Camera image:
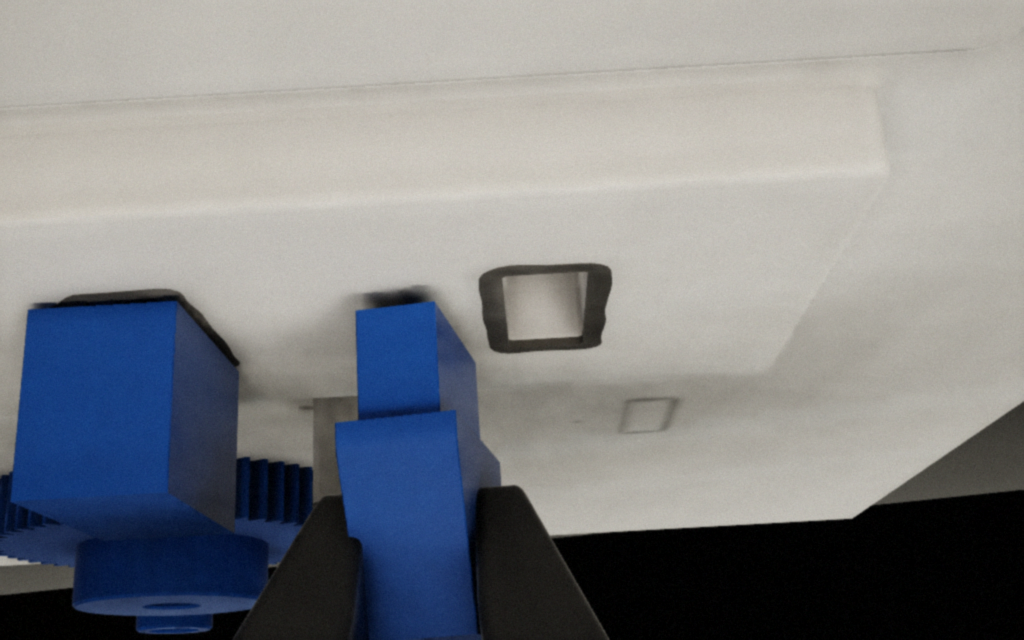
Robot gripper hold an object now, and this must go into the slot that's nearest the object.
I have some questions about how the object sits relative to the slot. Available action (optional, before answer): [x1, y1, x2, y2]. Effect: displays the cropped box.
[180, 80, 740, 640]
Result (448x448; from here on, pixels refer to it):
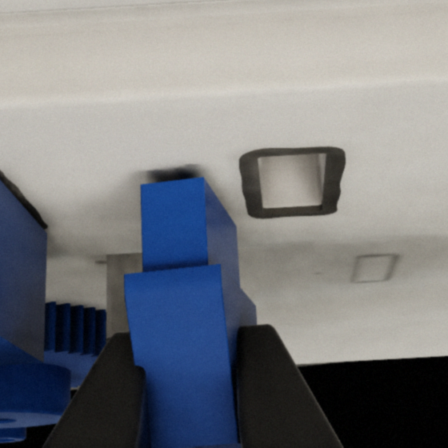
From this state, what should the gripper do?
Twist the object 7 deg clockwise, as seen from its rear end. Move the object 11.5 mm right. Then push it straight in.
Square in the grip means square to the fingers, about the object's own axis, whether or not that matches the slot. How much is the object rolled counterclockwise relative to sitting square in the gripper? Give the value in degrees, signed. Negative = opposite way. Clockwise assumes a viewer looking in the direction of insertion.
9
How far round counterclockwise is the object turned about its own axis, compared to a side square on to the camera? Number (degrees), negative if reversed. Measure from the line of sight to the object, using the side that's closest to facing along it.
12
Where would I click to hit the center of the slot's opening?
(292, 186)
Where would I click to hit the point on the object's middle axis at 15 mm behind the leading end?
(198, 339)
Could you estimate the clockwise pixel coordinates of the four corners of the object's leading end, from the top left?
(140, 184), (203, 176), (236, 226), (182, 232)
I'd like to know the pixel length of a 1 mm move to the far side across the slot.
3.0
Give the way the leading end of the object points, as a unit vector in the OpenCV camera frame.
[-0.07, -0.94, 0.32]
